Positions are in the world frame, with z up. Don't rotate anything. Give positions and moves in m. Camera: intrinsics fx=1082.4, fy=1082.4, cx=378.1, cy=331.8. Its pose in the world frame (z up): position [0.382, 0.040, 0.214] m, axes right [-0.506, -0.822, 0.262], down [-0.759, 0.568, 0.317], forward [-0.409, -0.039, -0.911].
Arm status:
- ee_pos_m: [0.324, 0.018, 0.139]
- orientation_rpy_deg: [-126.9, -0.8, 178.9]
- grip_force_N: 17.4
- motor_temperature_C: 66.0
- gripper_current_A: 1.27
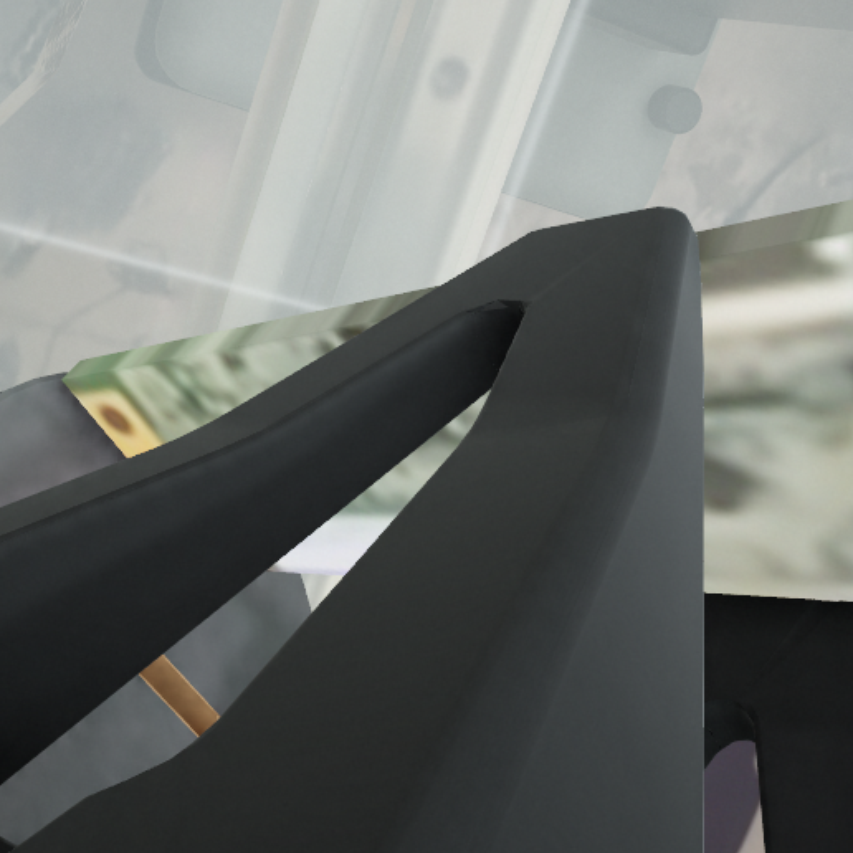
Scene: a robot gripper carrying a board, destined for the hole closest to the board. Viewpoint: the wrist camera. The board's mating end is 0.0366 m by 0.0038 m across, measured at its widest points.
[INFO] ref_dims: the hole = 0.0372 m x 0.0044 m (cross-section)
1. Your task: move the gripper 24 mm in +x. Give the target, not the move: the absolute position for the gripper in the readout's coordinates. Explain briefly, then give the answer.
Now at [0.324, 0.018, 0.139]
Move by [0.024, 0.000, 0.000]
x: 0.324 + 0.024 = 0.348
y: 0.018 + 0.000 = 0.018
z: 0.139 + 0.000 = 0.139
=> [0.348, 0.018, 0.139]
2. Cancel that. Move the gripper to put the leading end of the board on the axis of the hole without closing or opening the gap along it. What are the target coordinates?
[0.309, 0.028, 0.156]
